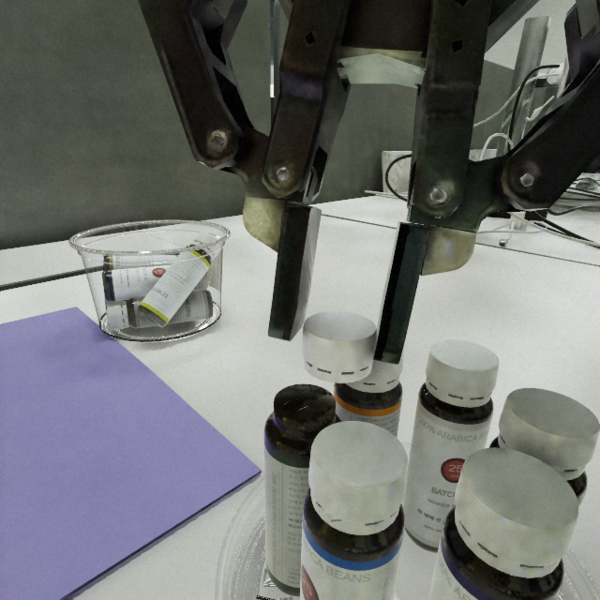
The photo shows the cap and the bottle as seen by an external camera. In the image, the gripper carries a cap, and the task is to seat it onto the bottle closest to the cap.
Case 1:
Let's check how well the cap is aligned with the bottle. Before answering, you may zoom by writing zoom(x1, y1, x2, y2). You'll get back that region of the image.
zoom(220, 250, 450, 480)
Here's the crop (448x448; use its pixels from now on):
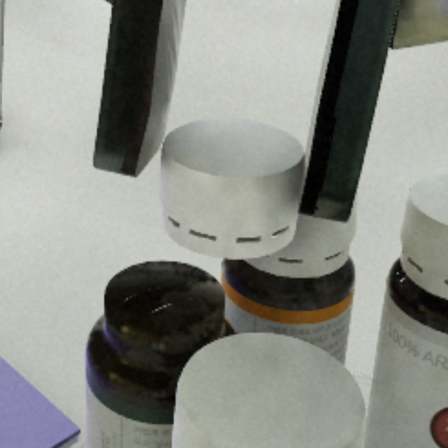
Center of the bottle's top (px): [164, 294]
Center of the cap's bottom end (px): [228, 223]
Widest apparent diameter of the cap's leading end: 133 px
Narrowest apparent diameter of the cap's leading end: 68 px
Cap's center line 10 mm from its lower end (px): [231, 165]
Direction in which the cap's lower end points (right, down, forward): [-0.02, 0.93, 0.36]
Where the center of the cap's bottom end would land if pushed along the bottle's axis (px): [225, 266]
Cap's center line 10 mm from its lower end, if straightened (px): [232, 165]
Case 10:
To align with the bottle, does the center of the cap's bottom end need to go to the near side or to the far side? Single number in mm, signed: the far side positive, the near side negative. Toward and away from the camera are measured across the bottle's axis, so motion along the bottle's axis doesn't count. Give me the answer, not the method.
-8.2
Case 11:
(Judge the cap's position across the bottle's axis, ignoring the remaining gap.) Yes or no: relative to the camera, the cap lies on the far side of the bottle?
Yes
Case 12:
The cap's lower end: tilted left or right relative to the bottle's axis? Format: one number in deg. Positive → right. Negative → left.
+0.2
